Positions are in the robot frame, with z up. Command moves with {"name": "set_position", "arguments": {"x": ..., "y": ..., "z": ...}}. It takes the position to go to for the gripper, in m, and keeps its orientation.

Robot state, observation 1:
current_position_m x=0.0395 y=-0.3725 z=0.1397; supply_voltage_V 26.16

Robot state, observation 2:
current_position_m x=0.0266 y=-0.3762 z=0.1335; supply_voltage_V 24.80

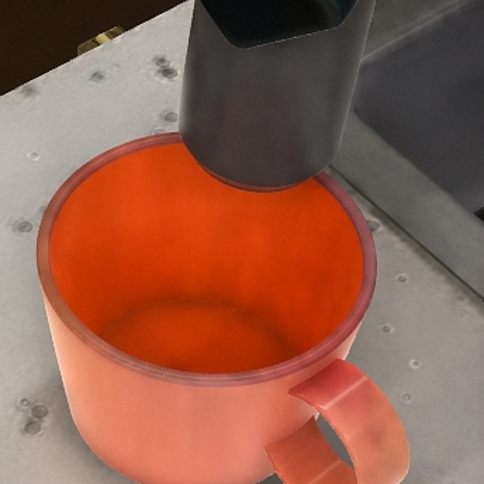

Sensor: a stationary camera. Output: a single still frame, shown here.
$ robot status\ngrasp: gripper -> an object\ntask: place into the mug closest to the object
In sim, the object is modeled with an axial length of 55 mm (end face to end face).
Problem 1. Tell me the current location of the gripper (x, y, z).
x=0.0266 y=-0.3762 z=0.1335
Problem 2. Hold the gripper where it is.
{"name": "set_position", "arguments": {"x": 0.0266, "y": -0.3762, "z": 0.1335}}
